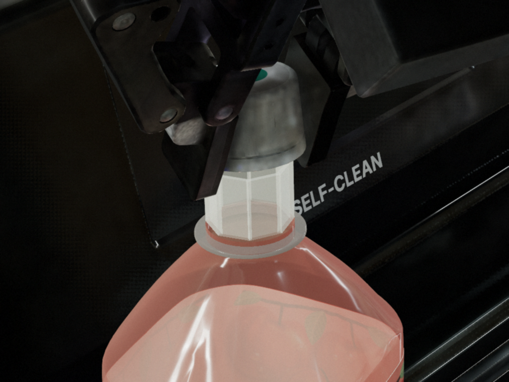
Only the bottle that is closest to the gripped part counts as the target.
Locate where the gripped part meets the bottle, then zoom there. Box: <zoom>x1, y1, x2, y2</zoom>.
<zoom>160, 50, 360, 250</zoom>
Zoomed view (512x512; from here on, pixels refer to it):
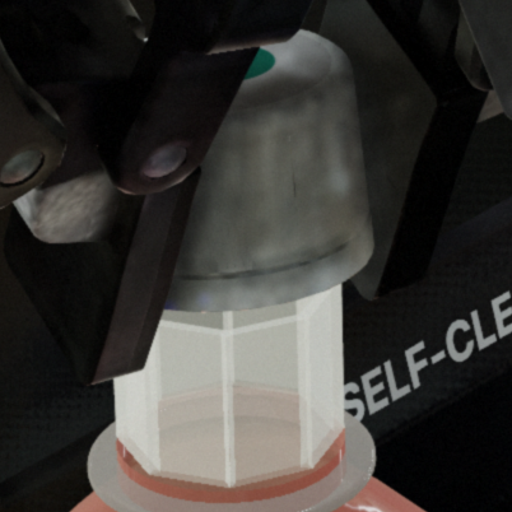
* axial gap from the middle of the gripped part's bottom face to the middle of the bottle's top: 3.6 mm
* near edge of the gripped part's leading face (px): (237, 315)
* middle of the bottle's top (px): (226, 281)
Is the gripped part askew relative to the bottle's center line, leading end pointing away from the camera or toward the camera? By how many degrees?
3° toward
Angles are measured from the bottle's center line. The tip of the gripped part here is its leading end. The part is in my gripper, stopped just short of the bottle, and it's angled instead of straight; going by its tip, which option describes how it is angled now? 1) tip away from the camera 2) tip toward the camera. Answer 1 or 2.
2
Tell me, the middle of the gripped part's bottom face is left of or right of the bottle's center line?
right
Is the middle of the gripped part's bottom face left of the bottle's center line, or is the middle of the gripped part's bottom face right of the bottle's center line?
right
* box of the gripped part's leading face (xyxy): [95, 205, 374, 316]
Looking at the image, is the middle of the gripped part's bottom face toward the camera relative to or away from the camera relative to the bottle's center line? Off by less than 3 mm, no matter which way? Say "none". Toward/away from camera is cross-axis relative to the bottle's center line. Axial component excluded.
none
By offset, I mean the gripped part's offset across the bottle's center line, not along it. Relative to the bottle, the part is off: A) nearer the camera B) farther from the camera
A
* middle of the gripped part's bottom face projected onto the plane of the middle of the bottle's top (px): (236, 287)
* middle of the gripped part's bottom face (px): (234, 259)
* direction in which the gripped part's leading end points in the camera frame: [0.09, 0.91, 0.41]
